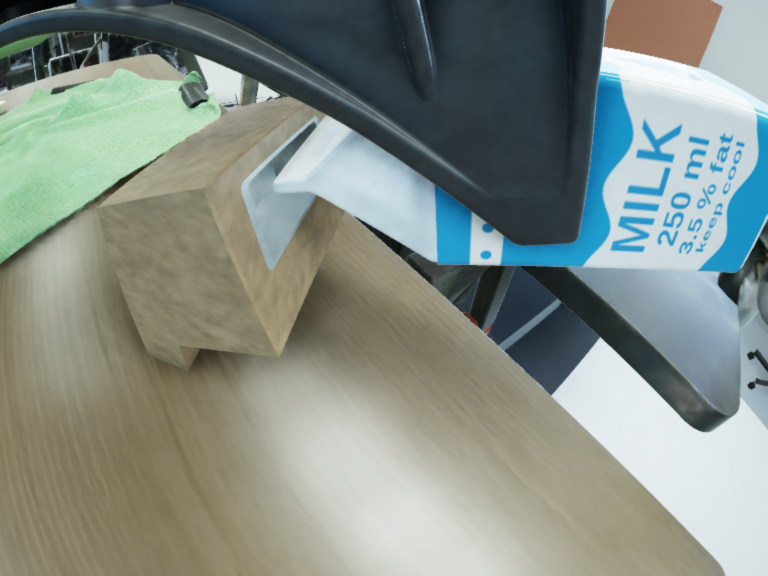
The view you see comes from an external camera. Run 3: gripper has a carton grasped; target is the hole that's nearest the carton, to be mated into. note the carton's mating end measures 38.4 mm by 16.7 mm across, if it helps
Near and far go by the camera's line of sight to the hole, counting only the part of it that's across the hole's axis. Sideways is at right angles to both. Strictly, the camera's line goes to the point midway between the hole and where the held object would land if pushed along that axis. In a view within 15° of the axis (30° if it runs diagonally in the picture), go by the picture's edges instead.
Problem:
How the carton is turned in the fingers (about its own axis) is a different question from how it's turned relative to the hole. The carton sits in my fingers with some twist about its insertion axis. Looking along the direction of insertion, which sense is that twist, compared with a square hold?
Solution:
Counterclockwise
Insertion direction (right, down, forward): [-0.98, -0.02, 0.20]
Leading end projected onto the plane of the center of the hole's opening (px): [296, 147]

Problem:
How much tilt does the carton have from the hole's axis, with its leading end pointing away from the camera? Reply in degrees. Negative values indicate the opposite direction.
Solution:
-1

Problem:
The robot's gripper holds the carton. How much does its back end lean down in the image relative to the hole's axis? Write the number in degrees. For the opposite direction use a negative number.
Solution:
0
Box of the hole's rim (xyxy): [245, 118, 327, 263]
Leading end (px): [302, 147]

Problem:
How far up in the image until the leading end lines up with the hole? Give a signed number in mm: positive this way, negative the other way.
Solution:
-7.6

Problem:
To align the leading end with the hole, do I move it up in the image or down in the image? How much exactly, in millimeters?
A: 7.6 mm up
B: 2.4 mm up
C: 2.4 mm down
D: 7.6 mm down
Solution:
D

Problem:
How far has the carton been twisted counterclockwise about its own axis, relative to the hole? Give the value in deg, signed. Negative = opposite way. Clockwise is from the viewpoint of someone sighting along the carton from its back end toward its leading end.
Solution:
4

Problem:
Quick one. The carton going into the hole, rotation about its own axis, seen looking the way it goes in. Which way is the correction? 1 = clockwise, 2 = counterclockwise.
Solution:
1

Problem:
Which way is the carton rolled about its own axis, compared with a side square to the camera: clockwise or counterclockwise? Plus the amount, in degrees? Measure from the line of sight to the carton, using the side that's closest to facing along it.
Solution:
Counterclockwise, 22°
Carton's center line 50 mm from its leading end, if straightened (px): [529, 138]
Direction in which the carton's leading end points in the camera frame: [-0.98, -0.01, 0.18]
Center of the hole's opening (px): [295, 180]
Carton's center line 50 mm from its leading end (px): [528, 139]
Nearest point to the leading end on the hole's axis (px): [302, 180]
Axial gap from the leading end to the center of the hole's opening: 1.6 mm
